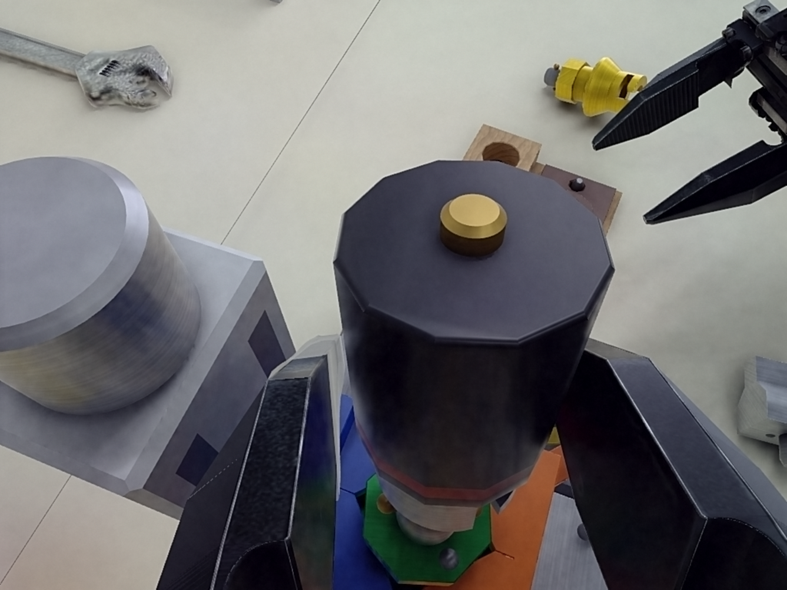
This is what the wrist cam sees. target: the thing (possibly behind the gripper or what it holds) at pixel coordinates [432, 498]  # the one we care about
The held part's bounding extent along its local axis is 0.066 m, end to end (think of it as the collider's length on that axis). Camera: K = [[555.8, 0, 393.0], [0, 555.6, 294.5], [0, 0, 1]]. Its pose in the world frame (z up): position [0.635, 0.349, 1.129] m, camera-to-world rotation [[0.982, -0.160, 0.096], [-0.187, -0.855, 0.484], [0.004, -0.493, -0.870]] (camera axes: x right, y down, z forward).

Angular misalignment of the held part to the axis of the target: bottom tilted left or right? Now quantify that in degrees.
Right, 1 deg

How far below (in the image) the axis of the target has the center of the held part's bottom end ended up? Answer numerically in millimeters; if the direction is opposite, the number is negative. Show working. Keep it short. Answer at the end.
Bottom at (446, 458), target at (432, 498)
Gap along the axis ≈ 6.6 mm
Pushed straight on, it lands at (443, 465)
Its miss has a component of 33.3 px up in the image
Scale that way ≈ 4.81 px/mm
Offset = 33.3 / 4.81 = 6.9 mm
Answer: -6.9

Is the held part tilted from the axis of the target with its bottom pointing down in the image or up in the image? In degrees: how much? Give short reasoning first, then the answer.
Bottom at (446, 458)
50 mm back along its center line: (464, 298)
If it were straight, that would be at (480, 366)
The difference has a component of 72.1 px up in the image
At about 6.67 px/mm, that's 72.1 / 6.67 = 10.8 mm
Its upper end leans asin(10.8 / 50) = 12° that way, so its bottom points down in the image
Answer: Down, 12 deg

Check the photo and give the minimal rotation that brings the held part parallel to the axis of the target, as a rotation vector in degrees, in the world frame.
[13, -1, 0]

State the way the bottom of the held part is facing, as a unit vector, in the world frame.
[-0.02, -0.22, -0.98]

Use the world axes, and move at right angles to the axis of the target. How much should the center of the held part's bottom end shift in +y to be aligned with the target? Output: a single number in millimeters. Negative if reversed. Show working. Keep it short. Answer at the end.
Move right ≈ -2.8 mm, along [0.98, -0.19, 0.00]
Move down in the image ≈ 6.9 mm, along [-0.19, -0.98, 0.00]
y: -2.8 × -0.19 + 6.9 × -0.98 = -6.2 mm
Answer: -6.2
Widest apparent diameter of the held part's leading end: 146 px
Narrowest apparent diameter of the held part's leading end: 134 px
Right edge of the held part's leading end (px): (518, 457)
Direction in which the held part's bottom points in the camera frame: [0.02, 0.67, 0.74]
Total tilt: 13 deg
